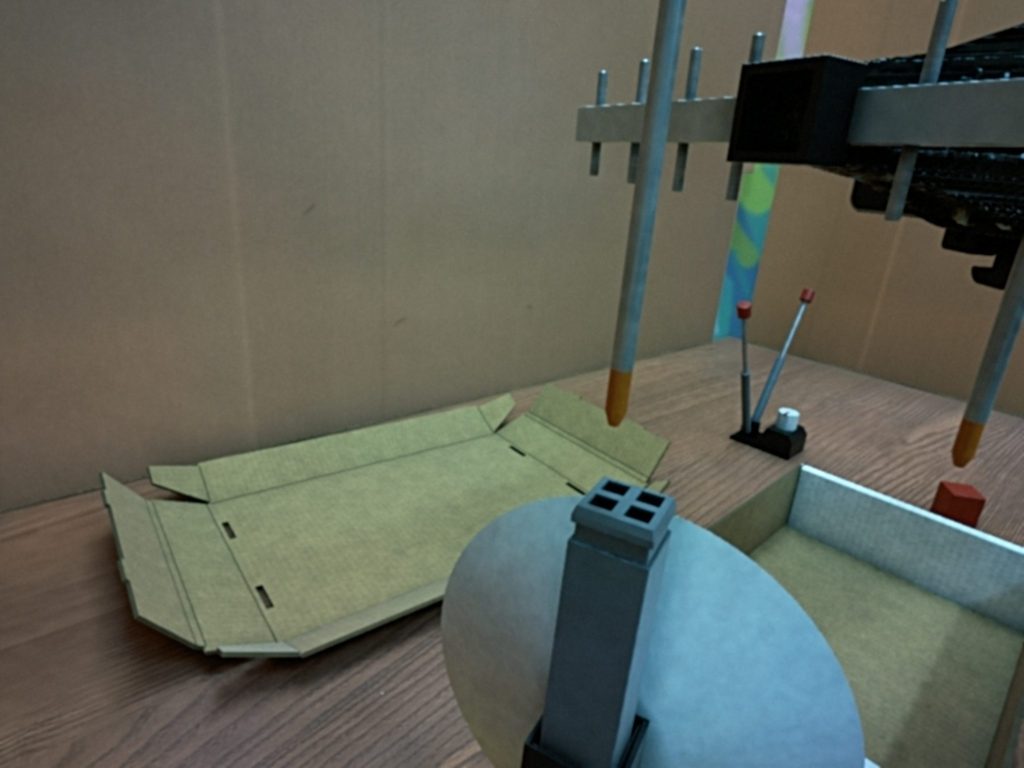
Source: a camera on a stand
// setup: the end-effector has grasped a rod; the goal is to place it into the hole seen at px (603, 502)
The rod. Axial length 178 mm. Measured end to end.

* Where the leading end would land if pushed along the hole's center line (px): (604, 489)
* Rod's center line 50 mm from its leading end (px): (644, 205)
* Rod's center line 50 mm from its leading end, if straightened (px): (645, 205)
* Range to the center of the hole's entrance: 14.6 cm
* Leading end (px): (613, 425)
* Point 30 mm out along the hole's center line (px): (620, 382)
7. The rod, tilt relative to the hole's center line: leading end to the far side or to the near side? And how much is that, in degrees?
Near side, 3°
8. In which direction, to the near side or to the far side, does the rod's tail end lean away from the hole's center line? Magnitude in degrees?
Far side, 3°
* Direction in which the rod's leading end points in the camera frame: [-0.08, 0.95, 0.30]
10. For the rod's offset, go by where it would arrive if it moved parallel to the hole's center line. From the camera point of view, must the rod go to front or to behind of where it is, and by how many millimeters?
To front, 6.5 mm
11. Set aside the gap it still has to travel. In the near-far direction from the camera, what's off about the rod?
It's too far from the camera.
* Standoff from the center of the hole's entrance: 17.0 mm
